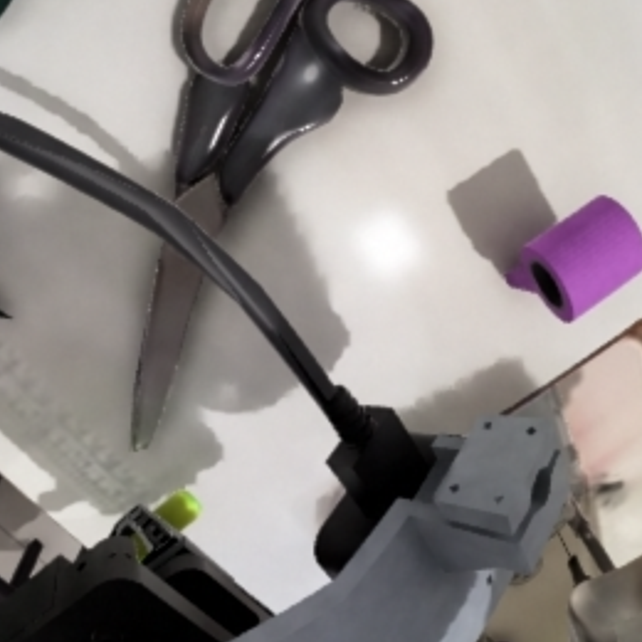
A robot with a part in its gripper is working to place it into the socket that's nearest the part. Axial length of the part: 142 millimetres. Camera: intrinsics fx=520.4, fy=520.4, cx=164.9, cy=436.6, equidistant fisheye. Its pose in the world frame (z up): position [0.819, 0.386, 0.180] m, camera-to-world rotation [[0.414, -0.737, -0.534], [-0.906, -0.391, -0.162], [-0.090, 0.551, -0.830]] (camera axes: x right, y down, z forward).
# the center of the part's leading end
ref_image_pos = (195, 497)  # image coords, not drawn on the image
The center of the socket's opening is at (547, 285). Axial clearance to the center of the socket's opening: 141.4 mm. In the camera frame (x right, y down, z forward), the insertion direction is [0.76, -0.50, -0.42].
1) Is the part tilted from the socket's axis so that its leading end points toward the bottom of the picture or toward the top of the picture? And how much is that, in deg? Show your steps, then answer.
Leading end at (195, 497)
20 mm back along its center line: (155, 530)
If it were straight, that would be at (154, 521)
The difference has a component of 8.2 px toward the bottom of the picture
At about 2.63 px/mm, that's 8.2 / 2.63 = 3.1 mm
Its back end leans asin(3.1 / 20) = 9° that way, so its leading end points toward the top of the picture
=> 9 deg up
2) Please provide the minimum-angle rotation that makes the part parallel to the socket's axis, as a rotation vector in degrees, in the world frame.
[-6, -12, -2]
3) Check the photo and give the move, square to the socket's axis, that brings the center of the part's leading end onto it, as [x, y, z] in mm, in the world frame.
[0.3, 0.5, 5.1]
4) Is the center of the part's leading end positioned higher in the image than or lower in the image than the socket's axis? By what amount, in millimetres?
2.3 mm higher
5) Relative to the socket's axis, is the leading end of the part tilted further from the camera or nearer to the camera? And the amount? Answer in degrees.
11 deg further
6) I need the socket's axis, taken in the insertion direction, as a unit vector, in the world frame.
[0.91, -0.42, 0.00]
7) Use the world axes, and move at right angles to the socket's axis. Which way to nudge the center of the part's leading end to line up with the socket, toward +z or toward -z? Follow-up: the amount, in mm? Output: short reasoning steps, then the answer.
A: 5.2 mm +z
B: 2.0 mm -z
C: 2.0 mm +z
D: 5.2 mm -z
Move toward the bottom of the picture ≈ 2.3 mm, along [-0.35, -0.76, 0.54]
Move further from the camera ≈ -4.7 mm, along [-0.23, -0.49, -0.84]
z: 2.3 × 0.54 + -4.7 × -0.84 = 5.2 mm
=> A
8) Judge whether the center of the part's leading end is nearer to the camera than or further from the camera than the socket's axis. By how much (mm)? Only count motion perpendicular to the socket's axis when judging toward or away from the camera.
Unclear from this view: probably between 1.0 mm further and 12.0 mm further. I'd look again from closer, or from another side.
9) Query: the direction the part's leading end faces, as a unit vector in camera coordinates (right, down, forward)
[0.73, -0.64, -0.22]
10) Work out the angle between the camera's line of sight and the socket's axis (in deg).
70
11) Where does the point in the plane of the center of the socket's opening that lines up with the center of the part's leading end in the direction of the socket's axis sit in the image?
(539, 281)
